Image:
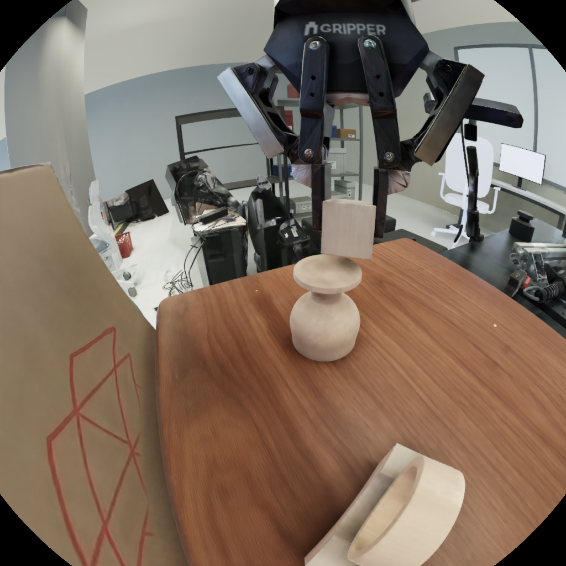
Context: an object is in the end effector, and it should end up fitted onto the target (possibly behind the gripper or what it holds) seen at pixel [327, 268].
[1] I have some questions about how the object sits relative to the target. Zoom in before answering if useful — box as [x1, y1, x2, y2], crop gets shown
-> [270, 160, 470, 360]
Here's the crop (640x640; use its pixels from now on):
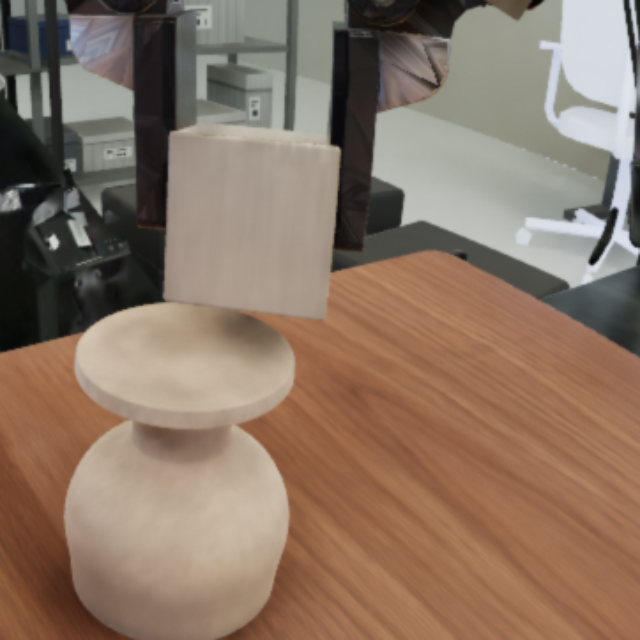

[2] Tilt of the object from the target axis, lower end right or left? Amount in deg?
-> left, 2°

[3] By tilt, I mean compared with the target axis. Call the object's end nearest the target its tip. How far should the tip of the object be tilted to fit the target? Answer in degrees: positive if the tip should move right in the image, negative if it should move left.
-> +2°

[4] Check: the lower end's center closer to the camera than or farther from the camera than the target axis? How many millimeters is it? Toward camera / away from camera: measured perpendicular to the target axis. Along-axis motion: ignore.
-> farther, 8 mm

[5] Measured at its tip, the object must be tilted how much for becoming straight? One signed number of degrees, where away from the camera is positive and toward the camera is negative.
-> +9°

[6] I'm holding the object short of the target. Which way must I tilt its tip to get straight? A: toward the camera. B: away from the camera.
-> B
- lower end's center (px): (251, 290)
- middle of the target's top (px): (185, 349)
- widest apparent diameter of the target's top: 219 px
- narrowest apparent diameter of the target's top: 109 px
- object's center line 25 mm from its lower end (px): (261, 157)
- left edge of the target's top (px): (76, 342)
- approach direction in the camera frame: [0.06, 0.84, 0.54]
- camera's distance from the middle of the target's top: 14.4 cm
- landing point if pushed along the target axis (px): (247, 332)
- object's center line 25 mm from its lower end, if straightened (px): (258, 161)
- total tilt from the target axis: 9°
